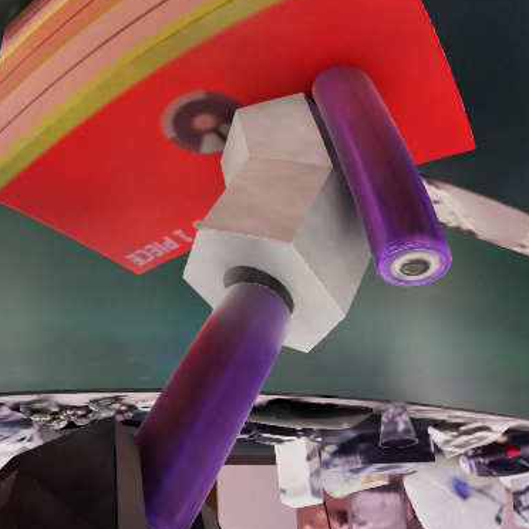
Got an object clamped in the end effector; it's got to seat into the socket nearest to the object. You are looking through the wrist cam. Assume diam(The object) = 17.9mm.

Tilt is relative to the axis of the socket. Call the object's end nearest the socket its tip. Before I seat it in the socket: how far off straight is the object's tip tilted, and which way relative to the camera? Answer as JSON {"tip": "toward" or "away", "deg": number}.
{"tip": "away", "deg": 12}

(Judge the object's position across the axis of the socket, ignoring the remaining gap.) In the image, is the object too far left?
No

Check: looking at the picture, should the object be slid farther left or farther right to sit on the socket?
Farther left

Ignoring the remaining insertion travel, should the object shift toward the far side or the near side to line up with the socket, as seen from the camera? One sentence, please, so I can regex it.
It should shift toward the far side.

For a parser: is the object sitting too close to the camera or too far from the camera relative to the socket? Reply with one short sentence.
It is too close to the camera.
